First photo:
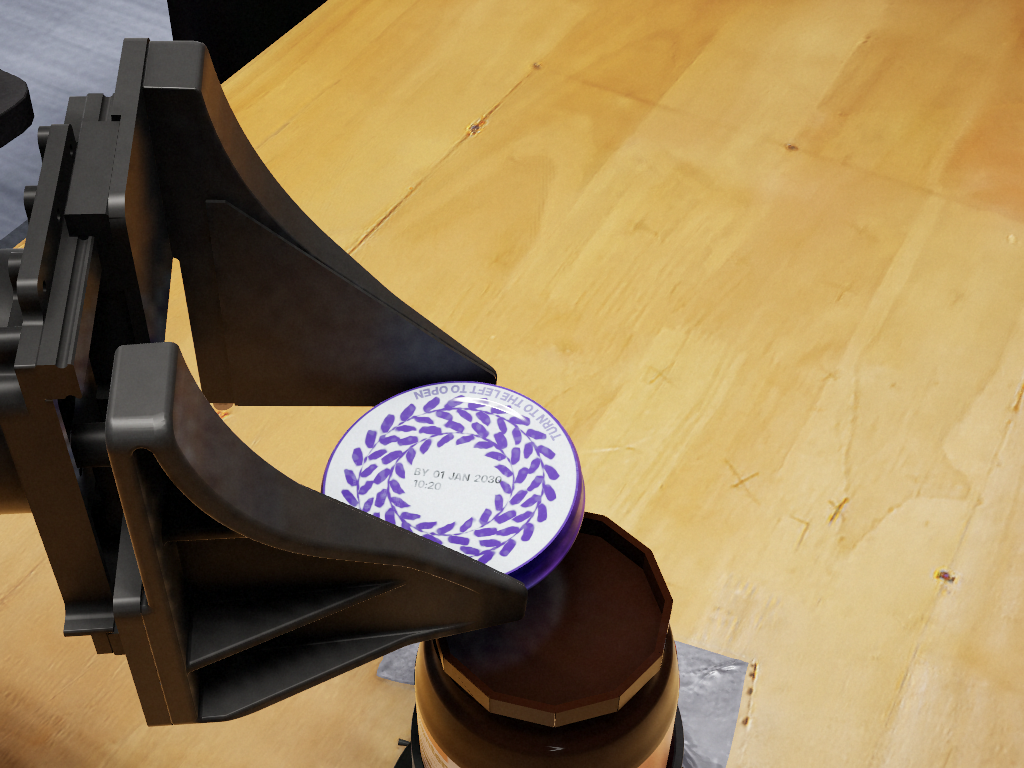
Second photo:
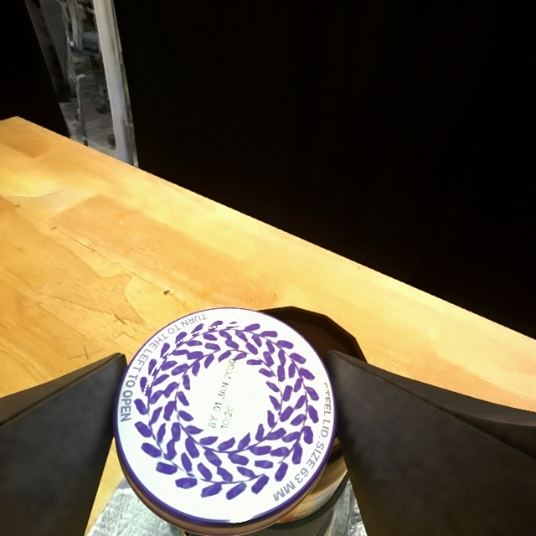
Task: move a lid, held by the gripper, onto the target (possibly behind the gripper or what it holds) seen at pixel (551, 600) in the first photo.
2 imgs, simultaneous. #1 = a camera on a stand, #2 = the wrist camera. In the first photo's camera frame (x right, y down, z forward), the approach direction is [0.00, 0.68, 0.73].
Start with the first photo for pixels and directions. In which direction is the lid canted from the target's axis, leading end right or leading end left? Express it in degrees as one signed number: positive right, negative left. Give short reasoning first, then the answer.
Leading end at (453, 499)
10 mm back along its center line: (449, 476)
If it were straight, that would be at (452, 475)
The difference has a component of 2.7 px left
At about 4.04 px/mm, that's 2.7 / 4.04 = 0.7 mm
Its back end leans asin(0.7 / 10) = 4° that way, so its leading end points right
Final answer: 4
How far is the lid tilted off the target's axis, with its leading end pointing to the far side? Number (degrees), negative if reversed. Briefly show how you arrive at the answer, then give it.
Leading end at (453, 499)
10 mm back along its center line: (449, 476)
If it were straight, that would be at (452, 475)
The difference has a component of 1.1 px to the near side
At about 3.17 px/mm, that's 1.1 / 3.17 = 0.3 mm
Its back end leans asin(0.3 / 10) = 2° that way, so its leading end points to the far side
Final answer: 2
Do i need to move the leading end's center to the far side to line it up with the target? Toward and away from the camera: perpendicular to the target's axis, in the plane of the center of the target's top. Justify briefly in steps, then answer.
The first photo: leading end at (453, 499), target at (551, 600)
The second photo: leading end at (228, 406), target at (293, 364)
Let g be the gap along the axis, d the offset away from the first photo's camera, and s the offset to the right in the first photo
s ≈ -24.2 mm
In the first photo it looks 24.1 mm out along the axis: 0.54 g + 0.84 d + 0.06 s = 24.1
In the second photo it looks -17.6 mm out along the axis: 0.55 g - 0.19 d + 0.81 s = -17.6
Solving: g = 11.6 mm, d = 23.0 mm
Final answer: No
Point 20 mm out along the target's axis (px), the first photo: (553, 554)
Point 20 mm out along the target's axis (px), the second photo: (301, 332)
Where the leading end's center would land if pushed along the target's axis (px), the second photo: (228, 423)
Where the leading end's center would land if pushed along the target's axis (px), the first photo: (455, 526)
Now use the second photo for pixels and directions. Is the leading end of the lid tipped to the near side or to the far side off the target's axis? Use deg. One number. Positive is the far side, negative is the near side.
4
